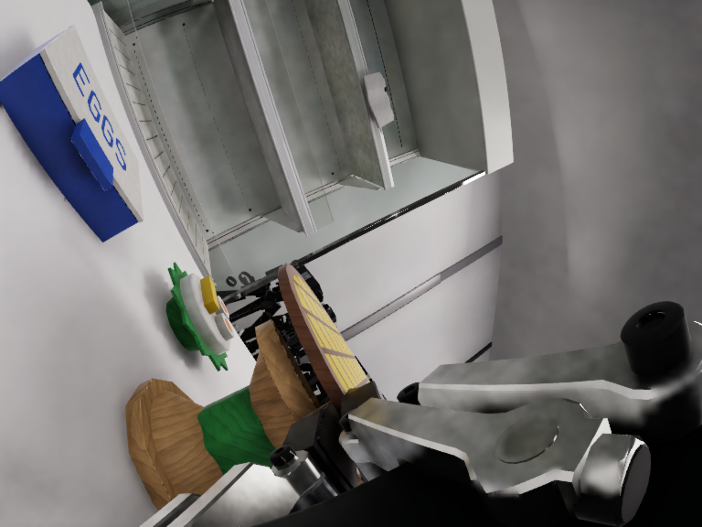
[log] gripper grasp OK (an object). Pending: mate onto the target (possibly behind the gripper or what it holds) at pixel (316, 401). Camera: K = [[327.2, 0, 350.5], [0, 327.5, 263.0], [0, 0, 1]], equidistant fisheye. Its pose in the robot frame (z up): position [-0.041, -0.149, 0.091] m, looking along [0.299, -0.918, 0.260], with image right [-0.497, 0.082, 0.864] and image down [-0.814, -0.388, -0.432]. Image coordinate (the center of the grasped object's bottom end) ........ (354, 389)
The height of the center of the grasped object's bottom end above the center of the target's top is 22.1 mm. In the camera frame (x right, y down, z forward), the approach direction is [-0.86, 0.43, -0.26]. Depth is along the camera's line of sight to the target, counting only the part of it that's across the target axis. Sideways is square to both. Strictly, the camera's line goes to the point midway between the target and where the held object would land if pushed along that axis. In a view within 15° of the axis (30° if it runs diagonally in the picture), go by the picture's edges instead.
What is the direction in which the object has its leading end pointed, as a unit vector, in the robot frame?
[0.00, -0.20, -0.98]

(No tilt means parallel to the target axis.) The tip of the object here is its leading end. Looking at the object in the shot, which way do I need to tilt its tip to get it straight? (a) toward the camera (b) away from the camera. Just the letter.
a

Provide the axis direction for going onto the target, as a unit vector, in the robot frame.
[0.00, 0.00, -1.00]

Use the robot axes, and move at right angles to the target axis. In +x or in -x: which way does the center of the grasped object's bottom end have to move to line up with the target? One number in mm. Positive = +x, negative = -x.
4.3
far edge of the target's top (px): (318, 401)
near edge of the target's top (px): (312, 401)
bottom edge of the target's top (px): (363, 478)
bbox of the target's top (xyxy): [272, 320, 363, 480]
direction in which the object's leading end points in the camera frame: [-0.86, 0.50, -0.07]
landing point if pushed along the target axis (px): (320, 407)
